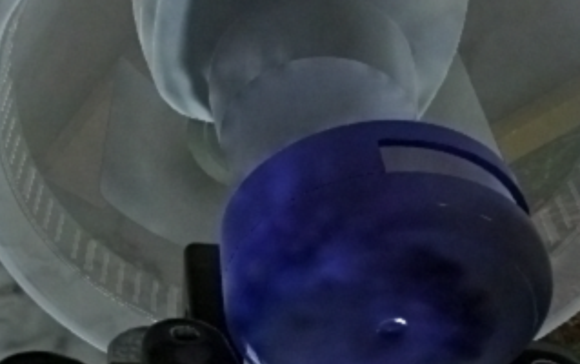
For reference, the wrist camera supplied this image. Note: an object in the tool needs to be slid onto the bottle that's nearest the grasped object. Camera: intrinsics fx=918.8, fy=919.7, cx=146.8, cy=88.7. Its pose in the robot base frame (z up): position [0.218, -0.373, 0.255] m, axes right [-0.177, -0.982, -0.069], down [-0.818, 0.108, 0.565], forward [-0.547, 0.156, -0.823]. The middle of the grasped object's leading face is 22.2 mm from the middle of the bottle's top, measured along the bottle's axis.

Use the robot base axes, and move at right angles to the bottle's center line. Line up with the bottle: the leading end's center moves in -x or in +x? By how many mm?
-x, 0.6 mm
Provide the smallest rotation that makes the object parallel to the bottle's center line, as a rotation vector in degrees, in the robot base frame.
[-3, 4, 0]
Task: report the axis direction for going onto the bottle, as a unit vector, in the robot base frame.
[0.00, 0.00, -1.00]
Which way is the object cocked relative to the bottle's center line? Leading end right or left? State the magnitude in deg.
Left, 2°
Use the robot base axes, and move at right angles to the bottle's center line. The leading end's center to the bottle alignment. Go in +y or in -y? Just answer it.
+y
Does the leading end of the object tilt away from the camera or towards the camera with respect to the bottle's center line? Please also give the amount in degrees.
Towards, 4°
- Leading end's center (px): (368, 233)
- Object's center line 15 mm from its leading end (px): (390, 324)
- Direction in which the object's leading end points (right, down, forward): [0.01, -0.61, 0.79]
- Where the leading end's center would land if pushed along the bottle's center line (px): (349, 133)
